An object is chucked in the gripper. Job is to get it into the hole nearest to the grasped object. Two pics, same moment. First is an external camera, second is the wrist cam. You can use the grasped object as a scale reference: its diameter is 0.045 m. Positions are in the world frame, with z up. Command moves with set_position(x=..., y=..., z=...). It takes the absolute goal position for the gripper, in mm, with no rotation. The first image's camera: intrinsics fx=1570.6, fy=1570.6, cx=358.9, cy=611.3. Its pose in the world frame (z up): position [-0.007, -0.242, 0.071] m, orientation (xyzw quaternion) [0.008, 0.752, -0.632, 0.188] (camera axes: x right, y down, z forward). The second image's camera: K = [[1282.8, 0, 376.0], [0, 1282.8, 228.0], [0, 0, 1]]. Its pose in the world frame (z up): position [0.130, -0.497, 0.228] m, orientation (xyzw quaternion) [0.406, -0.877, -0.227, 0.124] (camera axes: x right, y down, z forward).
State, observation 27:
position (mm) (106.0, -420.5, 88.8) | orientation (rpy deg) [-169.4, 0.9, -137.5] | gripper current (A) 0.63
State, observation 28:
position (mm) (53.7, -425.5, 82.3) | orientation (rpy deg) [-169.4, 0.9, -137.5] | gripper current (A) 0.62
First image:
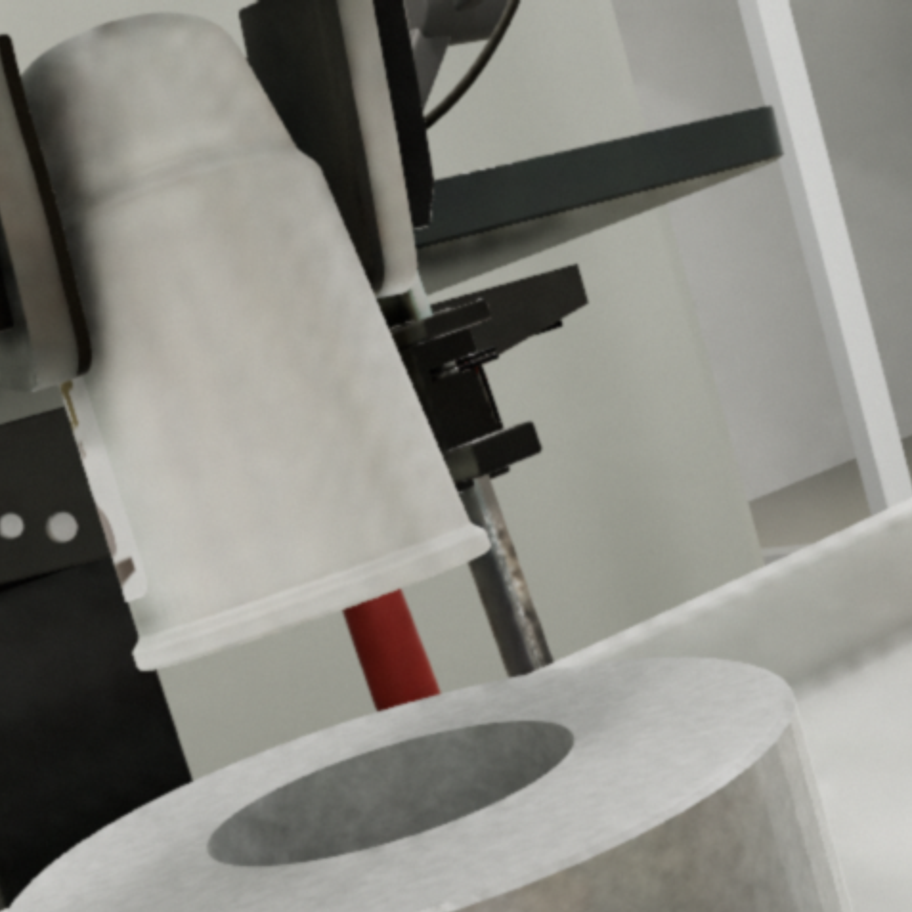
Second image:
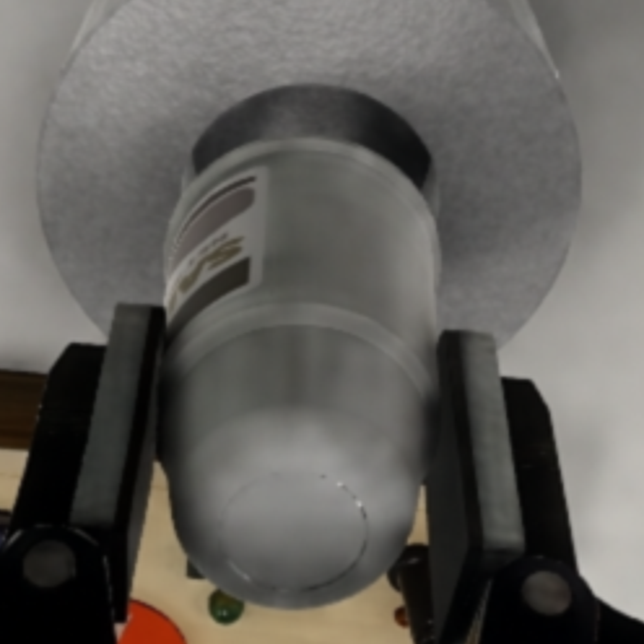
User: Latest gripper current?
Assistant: 0.62 A
